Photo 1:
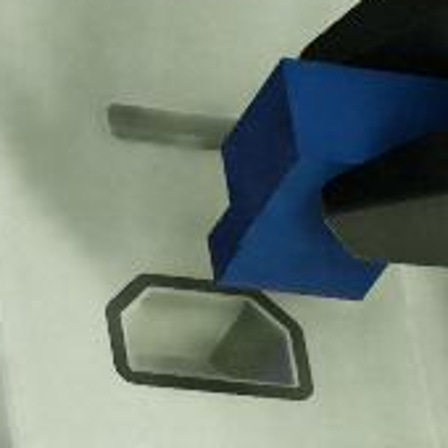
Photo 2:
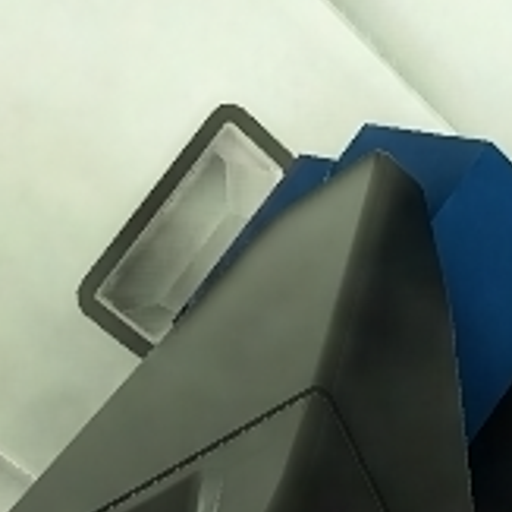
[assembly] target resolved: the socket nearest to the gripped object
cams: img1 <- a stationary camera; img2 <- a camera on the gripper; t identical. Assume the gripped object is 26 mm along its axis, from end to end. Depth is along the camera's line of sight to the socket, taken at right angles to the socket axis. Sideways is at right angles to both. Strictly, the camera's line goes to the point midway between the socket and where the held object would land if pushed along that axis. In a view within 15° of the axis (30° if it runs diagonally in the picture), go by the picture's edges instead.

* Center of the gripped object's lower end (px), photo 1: [283, 260]
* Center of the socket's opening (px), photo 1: [207, 335]
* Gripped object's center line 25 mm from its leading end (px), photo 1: [380, 125]
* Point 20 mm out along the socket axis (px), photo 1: [281, 229]
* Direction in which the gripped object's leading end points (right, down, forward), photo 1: [-0.39, 0.58, 0.72]
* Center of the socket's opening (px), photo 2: [206, 244]
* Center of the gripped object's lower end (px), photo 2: [272, 267]
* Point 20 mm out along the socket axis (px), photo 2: [310, 283]
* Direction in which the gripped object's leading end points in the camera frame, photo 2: [-0.49, -0.15, 0.86]
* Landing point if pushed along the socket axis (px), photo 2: [182, 235]
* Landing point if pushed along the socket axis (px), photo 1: [216, 354]

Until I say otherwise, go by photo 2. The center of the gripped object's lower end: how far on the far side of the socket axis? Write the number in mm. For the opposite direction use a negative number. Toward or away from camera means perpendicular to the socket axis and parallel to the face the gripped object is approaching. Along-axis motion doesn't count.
-2

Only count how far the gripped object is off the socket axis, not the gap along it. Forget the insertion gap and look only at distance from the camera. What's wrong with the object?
Too close to the camera.

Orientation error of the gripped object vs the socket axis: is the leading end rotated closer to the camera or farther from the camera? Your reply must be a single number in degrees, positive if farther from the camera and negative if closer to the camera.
1

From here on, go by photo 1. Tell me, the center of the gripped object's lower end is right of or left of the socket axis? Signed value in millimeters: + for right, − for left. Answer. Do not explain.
2

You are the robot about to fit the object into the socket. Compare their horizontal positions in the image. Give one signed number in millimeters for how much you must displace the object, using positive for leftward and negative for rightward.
+2 mm
